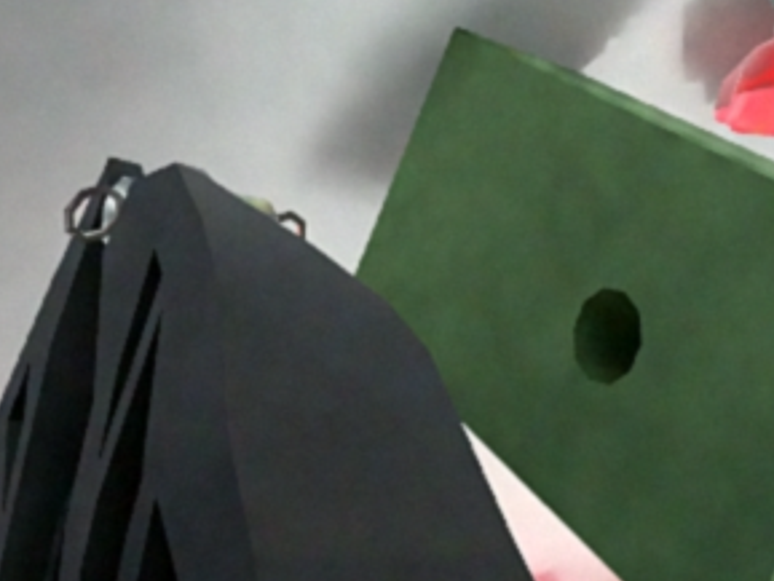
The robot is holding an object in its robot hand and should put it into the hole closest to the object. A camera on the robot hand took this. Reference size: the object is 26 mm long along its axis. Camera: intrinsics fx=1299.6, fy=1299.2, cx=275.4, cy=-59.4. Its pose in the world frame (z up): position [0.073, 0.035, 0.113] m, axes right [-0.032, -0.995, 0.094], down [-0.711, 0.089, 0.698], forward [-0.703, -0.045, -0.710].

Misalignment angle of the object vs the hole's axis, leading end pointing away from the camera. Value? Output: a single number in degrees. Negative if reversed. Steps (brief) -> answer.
If it were straight, the object would be seen about 59° from end-on
It's seen about 54° from end-on
Its rear end leans 59 - 54 = 5° nearer to the camera, so its leading end points further from the camera
So: 5
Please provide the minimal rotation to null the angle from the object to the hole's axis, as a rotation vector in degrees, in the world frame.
[-7, 4, 0]
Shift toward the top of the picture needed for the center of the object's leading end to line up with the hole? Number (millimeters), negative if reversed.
-1.3
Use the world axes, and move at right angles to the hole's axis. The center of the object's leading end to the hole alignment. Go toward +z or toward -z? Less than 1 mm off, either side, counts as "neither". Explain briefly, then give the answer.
Move toward the bottom of the picture ≈ 1.3 mm, along [-0.51, 0.34, 0.79]
Move further from the camera ≈ -11.0 mm, along [-0.65, 0.44, -0.61]
z: 1.3 × 0.79 + -11.0 × -0.61 = 7.7 mm
So: +z
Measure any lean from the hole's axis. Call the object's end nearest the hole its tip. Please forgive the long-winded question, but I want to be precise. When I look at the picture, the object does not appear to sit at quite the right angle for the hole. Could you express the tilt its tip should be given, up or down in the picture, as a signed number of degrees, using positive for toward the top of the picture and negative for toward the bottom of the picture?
-6°
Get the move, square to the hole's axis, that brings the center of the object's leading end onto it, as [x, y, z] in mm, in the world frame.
[6.5, -4.4, 7.8]
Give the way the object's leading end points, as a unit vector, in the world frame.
[-0.56, -0.82, -0.14]
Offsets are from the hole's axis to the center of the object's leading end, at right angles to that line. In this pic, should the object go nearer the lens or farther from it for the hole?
Nearer
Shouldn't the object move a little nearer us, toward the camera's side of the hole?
Yes
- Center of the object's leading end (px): (305, 241)
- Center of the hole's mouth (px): (606, 335)
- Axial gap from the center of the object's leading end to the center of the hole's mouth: 30.6 mm
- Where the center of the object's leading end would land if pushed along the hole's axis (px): (538, 303)
